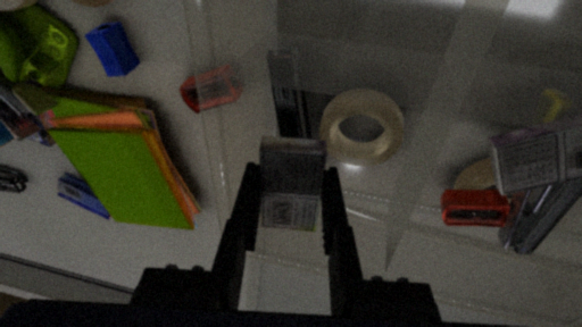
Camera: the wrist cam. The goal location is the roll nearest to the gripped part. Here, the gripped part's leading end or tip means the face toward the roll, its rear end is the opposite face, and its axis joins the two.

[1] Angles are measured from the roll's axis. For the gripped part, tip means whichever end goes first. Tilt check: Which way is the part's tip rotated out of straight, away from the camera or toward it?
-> The tip is rotated 4° away from the camera.
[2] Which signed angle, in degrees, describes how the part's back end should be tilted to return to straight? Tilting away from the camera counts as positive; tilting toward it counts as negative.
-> +4°
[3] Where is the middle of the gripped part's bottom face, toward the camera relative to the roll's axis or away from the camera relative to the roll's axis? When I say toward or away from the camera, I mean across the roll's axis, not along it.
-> away
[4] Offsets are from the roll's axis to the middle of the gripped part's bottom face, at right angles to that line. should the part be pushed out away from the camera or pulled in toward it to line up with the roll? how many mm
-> pulled in toward the camera, 3.1 mm
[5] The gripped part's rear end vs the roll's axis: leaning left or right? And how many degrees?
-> right, 9 deg
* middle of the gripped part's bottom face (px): (291, 180)
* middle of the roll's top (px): (359, 136)
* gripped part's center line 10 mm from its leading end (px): (290, 194)
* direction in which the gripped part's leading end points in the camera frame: [0.07, -0.64, 0.77]
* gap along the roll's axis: 41.5 mm
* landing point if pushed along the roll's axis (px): (307, 129)
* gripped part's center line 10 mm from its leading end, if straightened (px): (286, 194)
